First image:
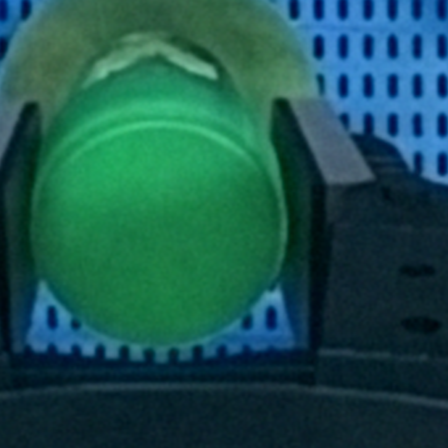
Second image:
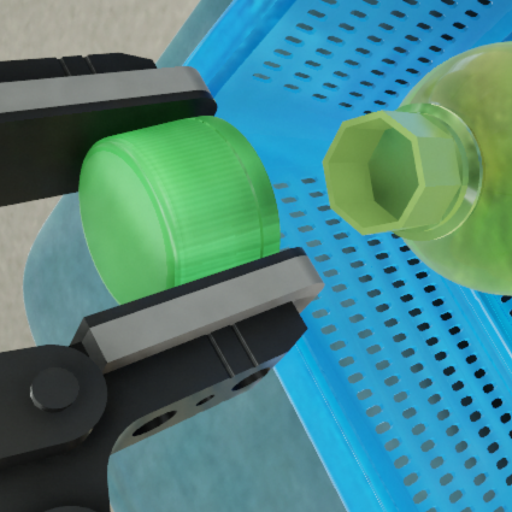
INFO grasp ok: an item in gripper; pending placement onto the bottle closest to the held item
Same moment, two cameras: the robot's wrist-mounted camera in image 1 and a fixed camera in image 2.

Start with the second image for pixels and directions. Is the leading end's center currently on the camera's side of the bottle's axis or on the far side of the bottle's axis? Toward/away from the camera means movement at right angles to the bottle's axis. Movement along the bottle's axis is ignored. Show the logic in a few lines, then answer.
Leading end at (223, 207), bottle at (371, 173)
Gap along the axis ≈ 35.7 mm
Pushed straight on, it lands at (350, 198)
Its miss has a component of 22.3 px away from the camera
Scale that way ≈ 4.05 px/mm
Offset = 22.3 / 4.05 = 5.5 mm
=> far side
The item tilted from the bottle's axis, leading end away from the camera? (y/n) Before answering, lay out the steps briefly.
If it were straight, the item would be seen about 45° from end-on
It's seen about 58° from end-on
Its tail end leans 58 - 45 = 13° away from the camera, so its leading end points towards the camera
=> no
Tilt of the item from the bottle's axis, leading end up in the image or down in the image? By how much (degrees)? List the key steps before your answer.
Leading end at (223, 207)
10 mm back along its center line: (170, 221)
If it were straight, that would be at (177, 210)
The difference has a component of 10.9 px down in the image
At about 6.39 px/mm, that's 10.9 / 6.39 = 1.7 mm
Its tail end leans asin(1.7 / 10) = 10° that way, so its leading end points up in the image
=> 10° up
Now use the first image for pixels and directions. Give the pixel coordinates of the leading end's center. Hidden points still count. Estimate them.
(156, 182)
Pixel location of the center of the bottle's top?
(152, 122)
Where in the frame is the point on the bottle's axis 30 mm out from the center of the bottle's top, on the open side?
(149, 124)
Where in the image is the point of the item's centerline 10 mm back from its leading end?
(157, 209)
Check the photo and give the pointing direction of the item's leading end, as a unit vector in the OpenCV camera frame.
[0.00, -0.27, 0.96]
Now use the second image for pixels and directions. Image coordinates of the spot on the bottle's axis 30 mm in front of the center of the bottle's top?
(270, 176)
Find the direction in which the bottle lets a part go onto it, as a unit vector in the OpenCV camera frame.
[0.54, -0.08, 0.83]
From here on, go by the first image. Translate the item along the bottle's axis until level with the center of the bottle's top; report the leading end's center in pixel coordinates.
(158, 169)
